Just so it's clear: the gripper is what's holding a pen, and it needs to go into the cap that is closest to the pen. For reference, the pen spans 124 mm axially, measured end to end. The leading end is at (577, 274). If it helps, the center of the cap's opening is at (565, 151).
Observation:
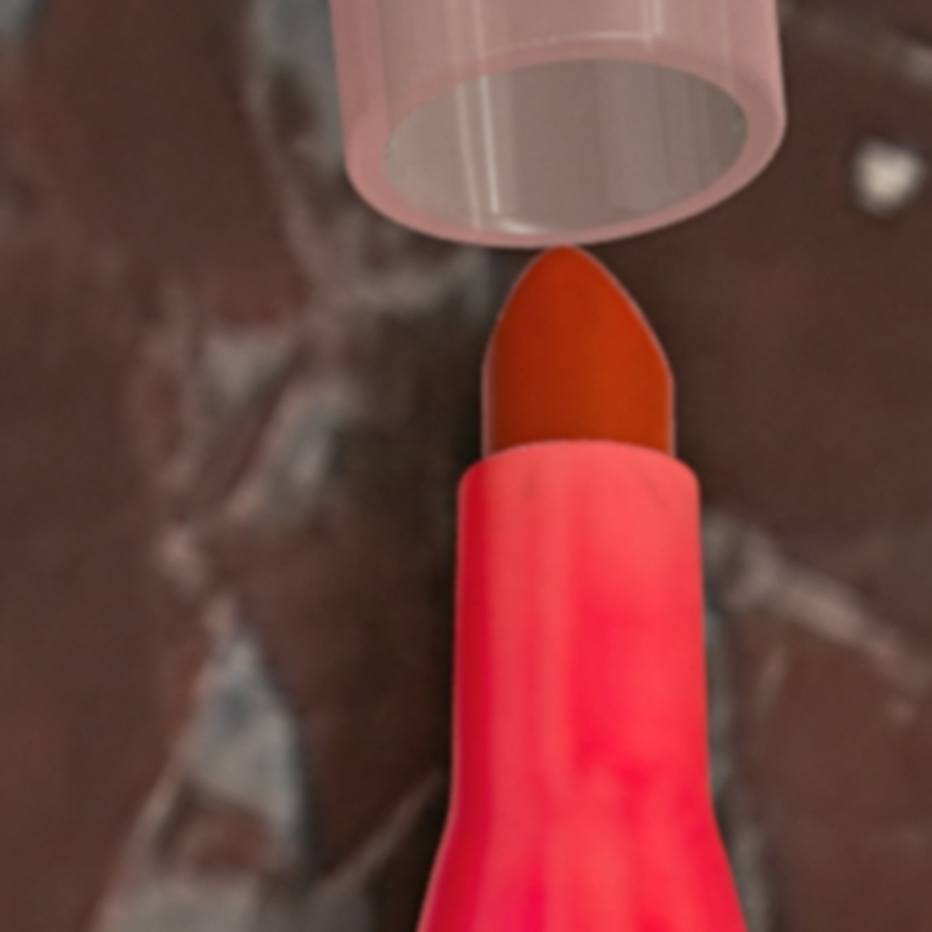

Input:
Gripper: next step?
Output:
Swing the pen's tail end 5 degrees right, pivoting on its leading end. Then push it straight in.

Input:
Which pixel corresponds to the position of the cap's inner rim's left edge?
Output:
(391, 169)

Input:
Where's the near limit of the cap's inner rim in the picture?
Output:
(557, 65)

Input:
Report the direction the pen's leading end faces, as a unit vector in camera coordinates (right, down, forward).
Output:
[-0.01, -0.99, 0.11]

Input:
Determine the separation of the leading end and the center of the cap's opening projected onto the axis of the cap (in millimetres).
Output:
4.1

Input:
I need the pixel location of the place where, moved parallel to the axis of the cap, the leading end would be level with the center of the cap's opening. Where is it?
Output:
(565, 152)

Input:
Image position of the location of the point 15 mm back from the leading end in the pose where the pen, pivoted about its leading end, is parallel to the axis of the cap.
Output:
(619, 725)

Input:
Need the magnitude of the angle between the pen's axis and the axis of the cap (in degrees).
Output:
5
